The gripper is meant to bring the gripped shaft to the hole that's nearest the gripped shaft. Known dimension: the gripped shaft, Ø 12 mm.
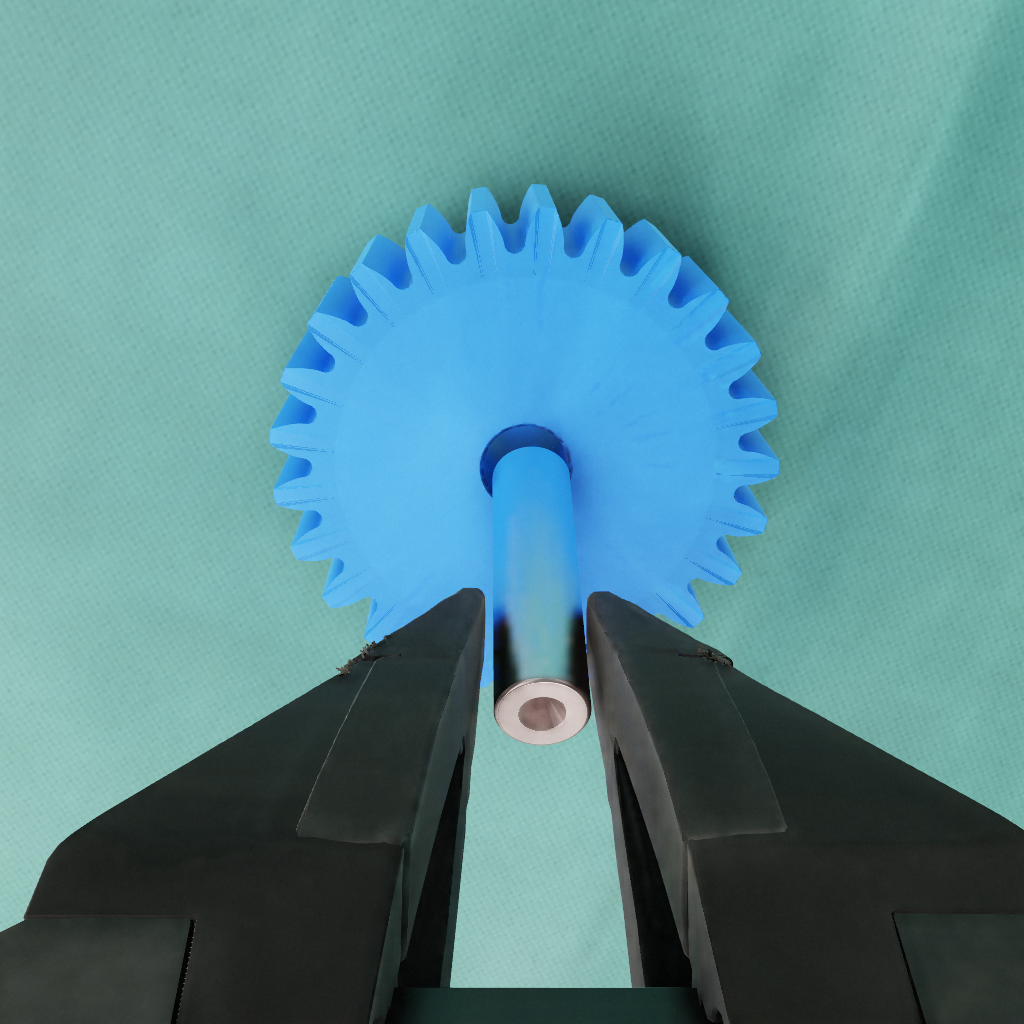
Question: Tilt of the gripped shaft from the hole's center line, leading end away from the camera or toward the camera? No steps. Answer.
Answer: toward

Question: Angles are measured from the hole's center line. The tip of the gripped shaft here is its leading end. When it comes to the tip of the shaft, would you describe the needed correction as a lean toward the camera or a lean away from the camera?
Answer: Away

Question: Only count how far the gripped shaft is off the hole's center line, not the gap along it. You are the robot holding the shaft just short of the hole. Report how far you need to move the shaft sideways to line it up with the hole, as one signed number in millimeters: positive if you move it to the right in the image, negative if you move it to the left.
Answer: -0.6 mm

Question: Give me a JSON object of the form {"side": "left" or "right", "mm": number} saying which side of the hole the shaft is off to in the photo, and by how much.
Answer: {"side": "right", "mm": 0.6}

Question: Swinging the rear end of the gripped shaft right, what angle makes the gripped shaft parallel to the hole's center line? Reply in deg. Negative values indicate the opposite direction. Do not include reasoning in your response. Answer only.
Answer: 2.0

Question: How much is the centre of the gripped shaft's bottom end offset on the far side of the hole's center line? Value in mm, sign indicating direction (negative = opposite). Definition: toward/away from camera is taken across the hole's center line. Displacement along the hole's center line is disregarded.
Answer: 0.1
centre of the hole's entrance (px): x=526, y=468
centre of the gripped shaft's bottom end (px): x=531, y=476
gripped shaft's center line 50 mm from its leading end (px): x=542, y=714
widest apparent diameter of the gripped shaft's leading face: 77 px
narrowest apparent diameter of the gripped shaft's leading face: 63 px
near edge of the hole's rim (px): x=521, y=427
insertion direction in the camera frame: [-0.02, -0.37, 0.93]
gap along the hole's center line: 4.1 mm
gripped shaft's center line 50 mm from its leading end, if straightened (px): x=547, y=622
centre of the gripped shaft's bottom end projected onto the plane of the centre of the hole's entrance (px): x=530, y=468
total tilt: 15.5 deg
